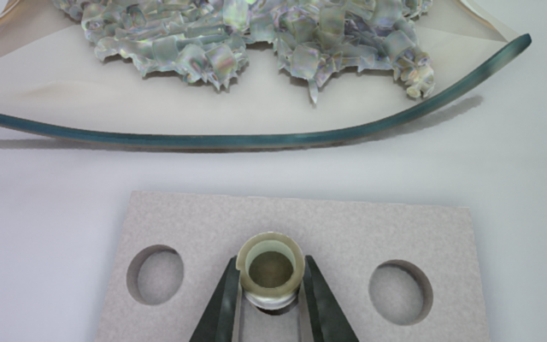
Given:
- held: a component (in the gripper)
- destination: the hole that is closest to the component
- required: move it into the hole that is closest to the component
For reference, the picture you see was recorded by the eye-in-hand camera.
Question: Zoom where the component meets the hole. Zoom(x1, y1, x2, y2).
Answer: zoom(220, 212, 350, 342)
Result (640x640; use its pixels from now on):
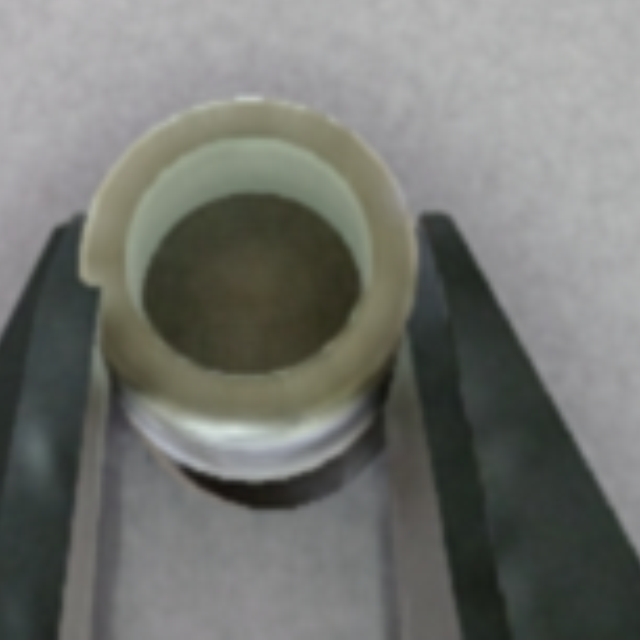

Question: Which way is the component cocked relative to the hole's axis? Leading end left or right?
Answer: Left

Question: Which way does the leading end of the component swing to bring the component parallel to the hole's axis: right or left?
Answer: Right

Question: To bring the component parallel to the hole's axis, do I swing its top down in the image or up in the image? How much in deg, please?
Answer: 11.9° down

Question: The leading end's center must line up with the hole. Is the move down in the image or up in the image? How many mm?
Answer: 0.2 mm down
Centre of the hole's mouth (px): [265, 347]
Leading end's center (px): [255, 334]
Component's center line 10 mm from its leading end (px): [249, 265]
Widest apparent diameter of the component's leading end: 294 px
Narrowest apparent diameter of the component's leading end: 287 px
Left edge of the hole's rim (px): [116, 347]
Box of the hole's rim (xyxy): [117, 195, 414, 509]
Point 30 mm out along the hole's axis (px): [209, 271]
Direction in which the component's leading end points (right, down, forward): [0.02, 0.57, 0.82]
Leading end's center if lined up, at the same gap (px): [259, 339]
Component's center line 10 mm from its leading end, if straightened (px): [238, 313]
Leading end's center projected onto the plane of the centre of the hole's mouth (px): [260, 342]
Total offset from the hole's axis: 0.3 mm
